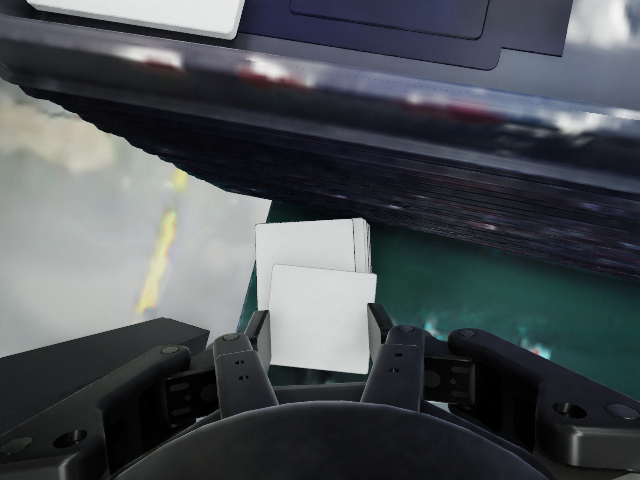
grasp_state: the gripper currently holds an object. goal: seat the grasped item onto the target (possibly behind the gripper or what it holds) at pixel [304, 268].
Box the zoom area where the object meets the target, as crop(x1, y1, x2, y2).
crop(120, 100, 500, 480)
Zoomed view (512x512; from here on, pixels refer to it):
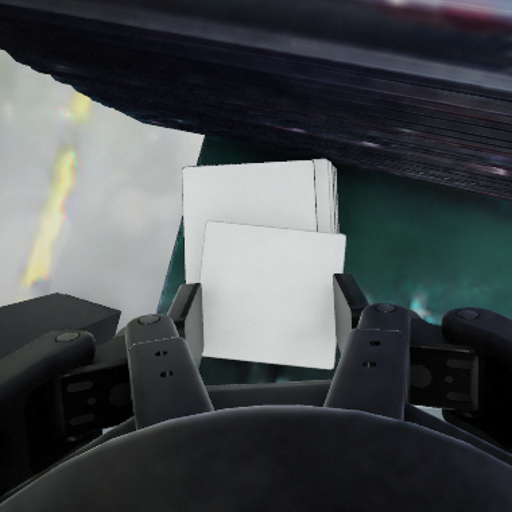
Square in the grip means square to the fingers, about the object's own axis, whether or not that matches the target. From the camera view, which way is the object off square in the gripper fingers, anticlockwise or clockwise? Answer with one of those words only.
clockwise
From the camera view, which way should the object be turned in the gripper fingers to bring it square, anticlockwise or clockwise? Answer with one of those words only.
anticlockwise
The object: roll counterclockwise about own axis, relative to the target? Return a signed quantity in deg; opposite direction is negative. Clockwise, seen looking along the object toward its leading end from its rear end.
-8
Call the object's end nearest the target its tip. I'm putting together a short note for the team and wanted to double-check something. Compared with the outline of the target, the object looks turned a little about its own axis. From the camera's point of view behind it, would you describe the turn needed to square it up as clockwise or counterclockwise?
Counterclockwise
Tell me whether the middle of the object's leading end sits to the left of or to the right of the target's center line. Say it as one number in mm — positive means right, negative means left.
7.7
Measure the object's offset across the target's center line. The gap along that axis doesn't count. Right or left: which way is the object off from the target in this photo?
It's off to the right.
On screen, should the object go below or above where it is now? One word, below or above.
above
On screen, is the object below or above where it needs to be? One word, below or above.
below
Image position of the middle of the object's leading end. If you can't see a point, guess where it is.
[269, 293]
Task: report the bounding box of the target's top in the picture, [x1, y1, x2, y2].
[180, 158, 321, 294]
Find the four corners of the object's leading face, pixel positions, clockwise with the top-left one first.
[206, 219], [345, 234], [333, 368], [192, 353]
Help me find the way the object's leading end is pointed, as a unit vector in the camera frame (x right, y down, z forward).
[0.00, 0.05, 1.00]
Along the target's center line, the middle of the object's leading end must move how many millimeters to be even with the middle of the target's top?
Unclear from nearly end-on: about 0 to 11 mm. A side view would settle it.
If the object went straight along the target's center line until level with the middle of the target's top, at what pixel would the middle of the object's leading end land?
[270, 291]
